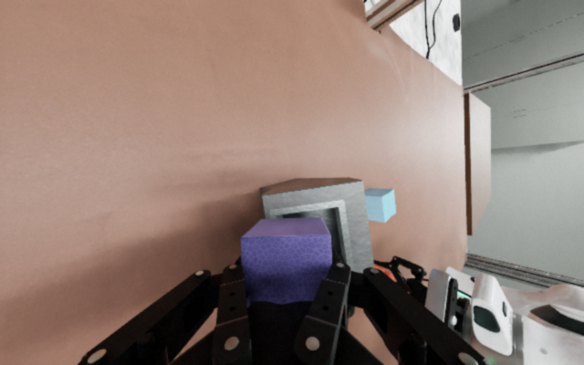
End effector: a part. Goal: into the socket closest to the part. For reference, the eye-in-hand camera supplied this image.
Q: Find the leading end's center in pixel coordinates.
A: [291, 249]
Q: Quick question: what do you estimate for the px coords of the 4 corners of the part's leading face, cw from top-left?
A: [260, 218], [321, 216], [324, 279], [262, 280]
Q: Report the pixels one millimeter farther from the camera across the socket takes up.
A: 1.0
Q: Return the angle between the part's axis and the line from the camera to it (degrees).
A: 20
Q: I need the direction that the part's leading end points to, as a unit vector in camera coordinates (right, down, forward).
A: [0.05, 0.02, 1.00]
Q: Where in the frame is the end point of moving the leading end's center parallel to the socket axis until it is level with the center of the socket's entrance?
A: [292, 247]
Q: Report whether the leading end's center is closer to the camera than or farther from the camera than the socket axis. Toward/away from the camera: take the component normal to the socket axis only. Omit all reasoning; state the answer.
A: farther
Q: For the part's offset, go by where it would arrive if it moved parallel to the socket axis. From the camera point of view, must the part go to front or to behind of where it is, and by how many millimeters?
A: To front, 7.8 mm
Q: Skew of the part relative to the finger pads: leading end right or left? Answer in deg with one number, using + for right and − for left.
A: 0
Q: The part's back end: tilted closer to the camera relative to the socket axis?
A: yes
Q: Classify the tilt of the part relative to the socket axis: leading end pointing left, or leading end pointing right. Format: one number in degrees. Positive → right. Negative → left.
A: -2
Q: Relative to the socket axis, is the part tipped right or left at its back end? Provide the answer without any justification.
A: right
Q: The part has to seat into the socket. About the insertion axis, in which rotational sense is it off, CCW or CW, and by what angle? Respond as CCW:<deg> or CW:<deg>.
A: CW:6
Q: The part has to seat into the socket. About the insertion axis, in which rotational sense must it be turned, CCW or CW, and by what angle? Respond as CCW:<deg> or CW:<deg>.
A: CCW:6
